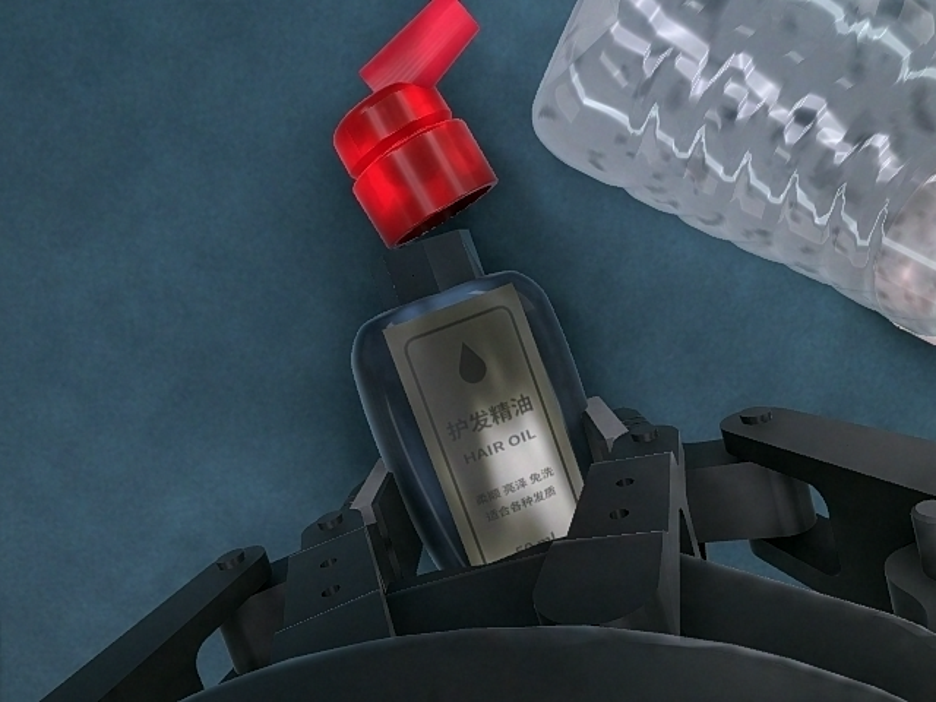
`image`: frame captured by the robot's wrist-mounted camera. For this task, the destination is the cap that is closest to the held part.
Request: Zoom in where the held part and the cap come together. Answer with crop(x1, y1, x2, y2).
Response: crop(150, 70, 720, 640)
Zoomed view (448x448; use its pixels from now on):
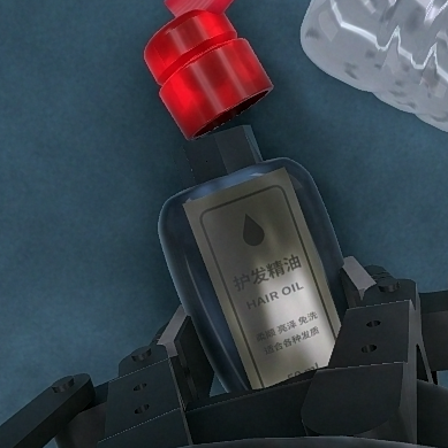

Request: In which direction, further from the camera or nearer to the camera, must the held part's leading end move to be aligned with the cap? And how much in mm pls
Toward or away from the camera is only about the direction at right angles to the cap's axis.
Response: Unclear from this view: somewhere between 11.0 mm nearer and 4.0 mm further. I'd look again from closer, or from another side.

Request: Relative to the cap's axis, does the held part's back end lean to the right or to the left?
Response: Left

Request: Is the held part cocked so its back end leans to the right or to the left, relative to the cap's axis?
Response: Left

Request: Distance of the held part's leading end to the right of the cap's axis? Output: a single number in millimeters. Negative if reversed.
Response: -9.1

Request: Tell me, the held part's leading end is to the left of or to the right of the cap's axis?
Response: Left

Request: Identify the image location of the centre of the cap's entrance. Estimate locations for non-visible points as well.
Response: [230, 114]

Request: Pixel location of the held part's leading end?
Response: [211, 138]

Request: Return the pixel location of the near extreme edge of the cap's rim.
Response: [229, 109]

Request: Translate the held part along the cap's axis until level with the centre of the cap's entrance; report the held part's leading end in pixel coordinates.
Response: [205, 129]
